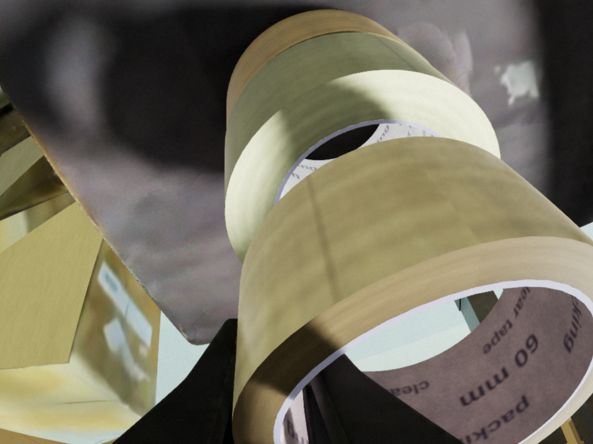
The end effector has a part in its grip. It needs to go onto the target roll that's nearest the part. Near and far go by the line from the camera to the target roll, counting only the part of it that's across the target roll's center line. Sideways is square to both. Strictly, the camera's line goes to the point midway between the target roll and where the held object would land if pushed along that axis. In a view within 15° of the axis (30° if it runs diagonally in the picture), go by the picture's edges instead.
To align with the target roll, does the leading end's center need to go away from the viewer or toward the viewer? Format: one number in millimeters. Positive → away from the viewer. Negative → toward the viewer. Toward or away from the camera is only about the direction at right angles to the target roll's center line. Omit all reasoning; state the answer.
5
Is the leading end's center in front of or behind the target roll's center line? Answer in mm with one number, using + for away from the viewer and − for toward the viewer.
-5
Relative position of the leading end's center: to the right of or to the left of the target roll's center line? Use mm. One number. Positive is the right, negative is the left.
-2
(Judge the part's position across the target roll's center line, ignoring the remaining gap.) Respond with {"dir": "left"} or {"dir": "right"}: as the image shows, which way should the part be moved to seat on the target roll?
{"dir": "right"}
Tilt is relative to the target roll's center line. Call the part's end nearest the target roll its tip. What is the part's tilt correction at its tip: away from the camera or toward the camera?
The tip needs 11° toward the camera.
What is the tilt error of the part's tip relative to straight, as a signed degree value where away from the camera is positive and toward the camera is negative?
+11°
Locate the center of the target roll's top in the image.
(373, 211)
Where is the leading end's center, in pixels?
(401, 290)
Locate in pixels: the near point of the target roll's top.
(315, 87)
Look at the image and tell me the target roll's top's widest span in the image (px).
287 px
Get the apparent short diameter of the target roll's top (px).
221 px
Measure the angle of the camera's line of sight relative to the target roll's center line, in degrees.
43°
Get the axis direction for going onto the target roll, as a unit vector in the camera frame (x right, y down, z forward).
[-0.09, -0.62, 0.78]
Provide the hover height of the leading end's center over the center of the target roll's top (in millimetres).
43 mm
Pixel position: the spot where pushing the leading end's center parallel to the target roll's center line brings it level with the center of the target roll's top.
(365, 203)
